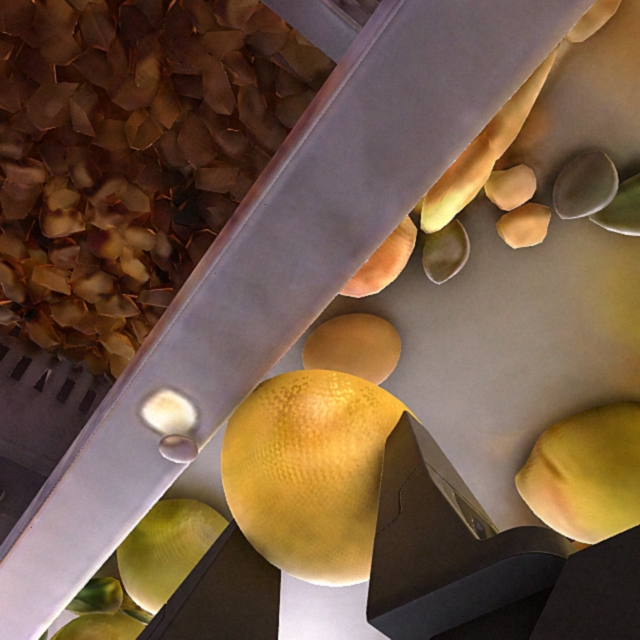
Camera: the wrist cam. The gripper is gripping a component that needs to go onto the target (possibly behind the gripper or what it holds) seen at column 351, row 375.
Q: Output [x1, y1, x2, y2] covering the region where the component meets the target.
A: [150, 290, 500, 640]
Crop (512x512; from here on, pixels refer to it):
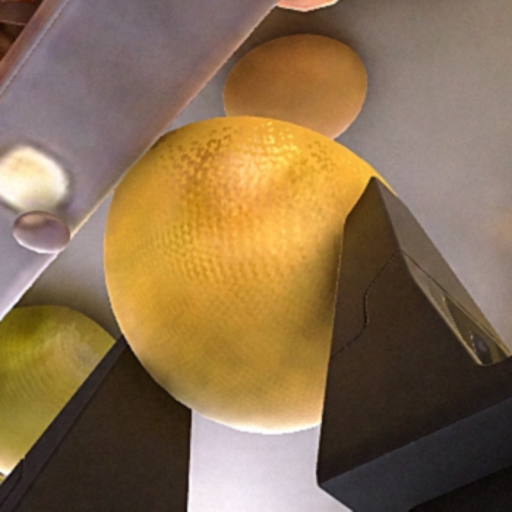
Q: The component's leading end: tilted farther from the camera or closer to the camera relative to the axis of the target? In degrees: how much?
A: Farther, 6°
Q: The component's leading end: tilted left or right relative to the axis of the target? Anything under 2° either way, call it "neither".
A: Right
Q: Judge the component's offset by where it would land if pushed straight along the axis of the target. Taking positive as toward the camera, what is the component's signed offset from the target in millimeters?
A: -3.6 mm
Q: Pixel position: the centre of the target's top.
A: (295, 124)
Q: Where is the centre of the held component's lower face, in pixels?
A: (257, 256)
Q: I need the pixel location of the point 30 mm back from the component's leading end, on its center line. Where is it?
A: (239, 382)
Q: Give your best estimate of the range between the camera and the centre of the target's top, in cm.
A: 20.1 cm
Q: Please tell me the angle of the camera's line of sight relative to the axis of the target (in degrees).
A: 38°
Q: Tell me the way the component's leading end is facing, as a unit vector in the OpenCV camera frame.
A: [0.11, -0.46, 0.88]
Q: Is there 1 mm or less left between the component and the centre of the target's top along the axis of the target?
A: No
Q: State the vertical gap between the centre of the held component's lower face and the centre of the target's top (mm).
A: 34.7 mm
